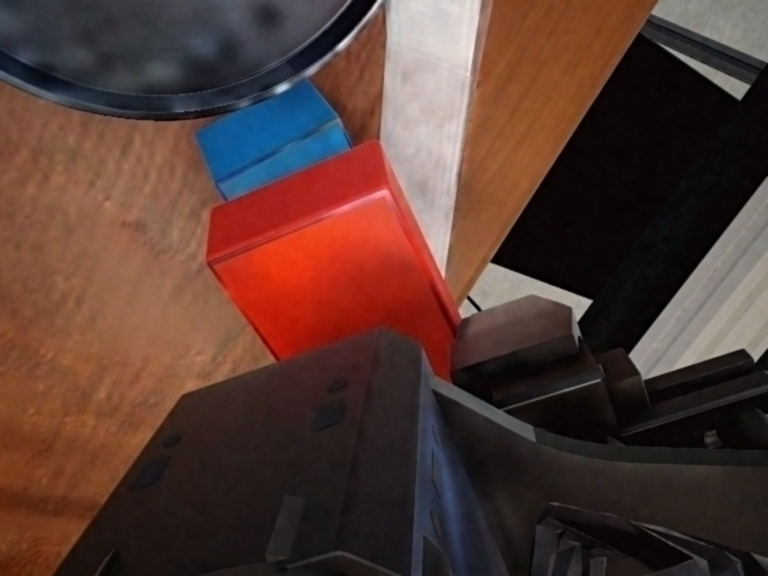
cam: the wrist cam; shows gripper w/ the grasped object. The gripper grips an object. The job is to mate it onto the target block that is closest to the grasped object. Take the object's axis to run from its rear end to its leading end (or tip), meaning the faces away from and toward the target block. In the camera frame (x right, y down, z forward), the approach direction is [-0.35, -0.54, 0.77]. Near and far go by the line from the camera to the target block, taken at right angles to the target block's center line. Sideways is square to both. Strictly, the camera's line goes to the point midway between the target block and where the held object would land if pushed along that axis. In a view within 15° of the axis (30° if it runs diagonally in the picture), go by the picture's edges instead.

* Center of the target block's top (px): (333, 256)
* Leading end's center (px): (396, 355)
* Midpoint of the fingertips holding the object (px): (407, 381)
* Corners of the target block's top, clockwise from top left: (211, 183), (340, 114), (429, 314), (327, 370)
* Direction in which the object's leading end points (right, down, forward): [-0.12, -0.63, 0.77]
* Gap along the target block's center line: 38 mm
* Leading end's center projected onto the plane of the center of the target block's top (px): (335, 253)
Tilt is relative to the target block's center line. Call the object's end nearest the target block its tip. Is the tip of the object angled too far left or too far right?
Too far right
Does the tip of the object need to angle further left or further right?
Further left
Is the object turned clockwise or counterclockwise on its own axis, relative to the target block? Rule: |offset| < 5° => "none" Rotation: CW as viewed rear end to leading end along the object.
none
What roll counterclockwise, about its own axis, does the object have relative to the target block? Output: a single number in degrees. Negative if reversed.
2
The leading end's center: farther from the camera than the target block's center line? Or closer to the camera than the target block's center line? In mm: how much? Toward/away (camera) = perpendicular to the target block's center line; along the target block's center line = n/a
0 mm
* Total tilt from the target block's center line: 14°
